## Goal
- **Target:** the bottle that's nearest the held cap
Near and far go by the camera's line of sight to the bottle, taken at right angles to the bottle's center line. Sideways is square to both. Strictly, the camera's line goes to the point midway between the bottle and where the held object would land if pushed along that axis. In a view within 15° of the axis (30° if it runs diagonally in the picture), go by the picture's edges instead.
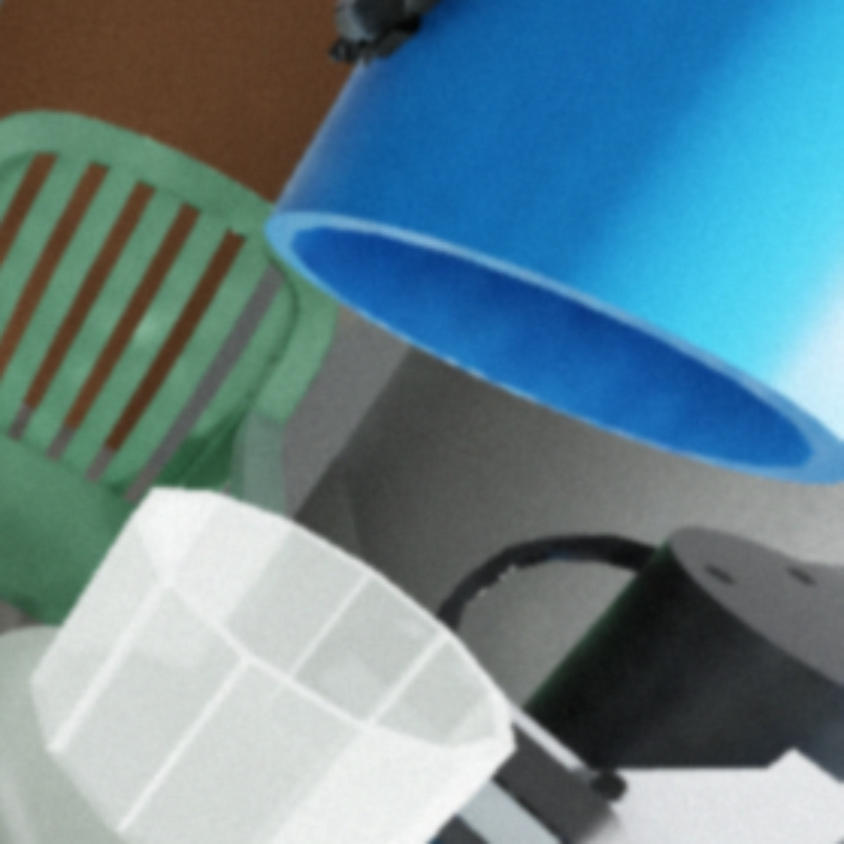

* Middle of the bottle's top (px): (319, 607)
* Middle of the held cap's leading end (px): (522, 346)
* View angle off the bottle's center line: 70.0 degrees
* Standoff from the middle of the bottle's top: 23.6 mm
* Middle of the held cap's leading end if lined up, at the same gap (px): (518, 344)
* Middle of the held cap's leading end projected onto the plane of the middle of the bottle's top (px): (321, 610)

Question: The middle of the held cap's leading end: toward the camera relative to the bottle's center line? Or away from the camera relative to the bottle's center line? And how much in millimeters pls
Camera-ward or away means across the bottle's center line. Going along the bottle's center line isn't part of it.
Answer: Toward, 0.3 mm

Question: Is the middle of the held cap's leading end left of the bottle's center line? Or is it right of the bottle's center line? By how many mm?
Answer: Right, 0.3 mm

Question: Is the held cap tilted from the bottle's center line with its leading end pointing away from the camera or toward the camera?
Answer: Toward

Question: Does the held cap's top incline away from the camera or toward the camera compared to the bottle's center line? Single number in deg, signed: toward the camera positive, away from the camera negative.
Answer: -16.0

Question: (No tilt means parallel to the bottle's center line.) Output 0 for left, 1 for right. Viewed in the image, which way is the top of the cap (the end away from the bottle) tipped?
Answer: 0

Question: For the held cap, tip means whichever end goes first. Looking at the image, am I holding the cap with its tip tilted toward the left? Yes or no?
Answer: No
